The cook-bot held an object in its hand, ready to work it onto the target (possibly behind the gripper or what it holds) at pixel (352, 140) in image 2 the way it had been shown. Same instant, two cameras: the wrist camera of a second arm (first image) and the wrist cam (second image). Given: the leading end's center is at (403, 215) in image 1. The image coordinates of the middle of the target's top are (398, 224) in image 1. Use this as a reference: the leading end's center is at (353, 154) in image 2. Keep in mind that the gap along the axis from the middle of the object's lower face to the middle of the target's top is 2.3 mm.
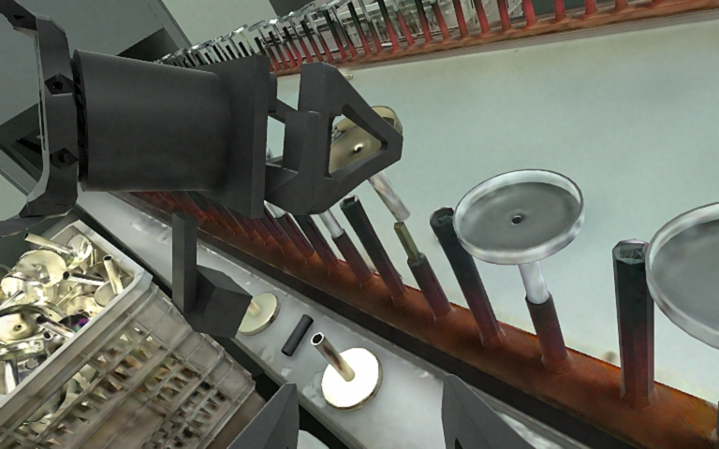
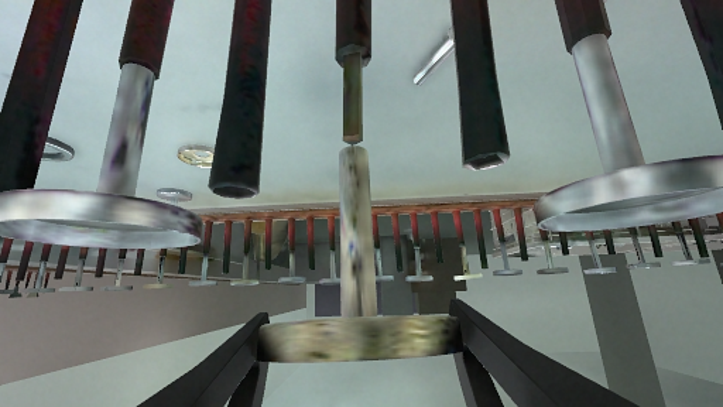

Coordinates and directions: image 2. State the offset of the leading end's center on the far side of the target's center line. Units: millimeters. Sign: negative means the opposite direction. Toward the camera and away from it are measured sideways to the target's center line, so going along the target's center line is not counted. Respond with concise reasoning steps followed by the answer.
Image 2: leading end at (353, 154), target at (352, 140)
Image 1: leading end at (403, 215), target at (398, 224)
Let g be the gap along the axis, d the offset away from image 2's camera, and s the offset to the right in image 2
s ≈ 0.1 mm
In image 2 it looks 5.4 mm out along the axis: 0.89 g + 0.46 d = 5.4
In image 1 it looks 6.2 mm across the axis (right is positive): 0.85 d - 0.52 s = 6.2
Solving: g = 2.3 mm, d = 7.4 mm
Answer: 7.4
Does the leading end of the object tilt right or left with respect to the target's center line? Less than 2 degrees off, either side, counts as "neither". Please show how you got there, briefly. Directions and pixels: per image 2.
Leading end at (353, 154)
50 mm back along its center line: (357, 272)
If it were straight, that would be at (357, 275)
The difference has a component of 0.4 px right
At about 2.71 px/mm, that's 0.4 / 2.71 = 0.1 mm
Its back end leans asin(0.1 / 50) = 0° that way
Answer: neither
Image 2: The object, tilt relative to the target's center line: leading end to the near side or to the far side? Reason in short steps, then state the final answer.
If it were straight, the object would be seen about 65° from end-on
It's seen about 58° from end-on
Its back end leans 65 - 58 = 7° to the near side, so its leading end points to the far side
Answer: Far side
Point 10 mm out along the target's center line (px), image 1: (393, 214)
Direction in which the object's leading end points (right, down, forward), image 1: [0.50, 0.62, 0.60]
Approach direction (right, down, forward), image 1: [0.42, 0.71, 0.57]
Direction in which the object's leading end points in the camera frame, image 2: [-0.04, -0.92, 0.40]
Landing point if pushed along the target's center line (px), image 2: (353, 149)
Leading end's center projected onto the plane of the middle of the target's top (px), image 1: (404, 217)
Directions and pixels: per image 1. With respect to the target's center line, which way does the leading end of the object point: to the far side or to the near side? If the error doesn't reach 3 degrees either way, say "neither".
Far side
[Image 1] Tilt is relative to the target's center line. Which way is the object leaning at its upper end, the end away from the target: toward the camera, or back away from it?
Toward the camera
